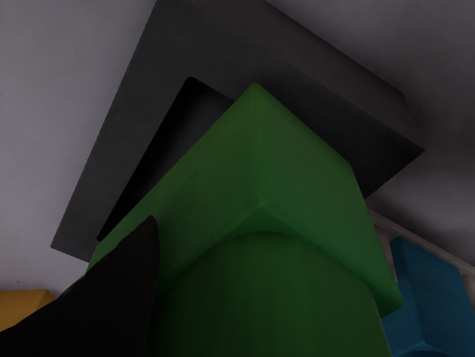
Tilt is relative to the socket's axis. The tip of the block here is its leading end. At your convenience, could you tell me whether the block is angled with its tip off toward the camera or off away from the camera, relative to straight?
Away

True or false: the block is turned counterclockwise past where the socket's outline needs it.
False

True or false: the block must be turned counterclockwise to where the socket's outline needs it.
True

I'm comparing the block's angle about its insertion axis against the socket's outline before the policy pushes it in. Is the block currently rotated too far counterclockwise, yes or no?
No.

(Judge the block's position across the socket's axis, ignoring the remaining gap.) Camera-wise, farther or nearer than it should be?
Nearer

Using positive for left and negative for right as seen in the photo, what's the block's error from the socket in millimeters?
-5.7 mm

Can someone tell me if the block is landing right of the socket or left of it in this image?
It's landing right of it.

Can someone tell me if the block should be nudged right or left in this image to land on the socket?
It should be nudged left.

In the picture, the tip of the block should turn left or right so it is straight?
right
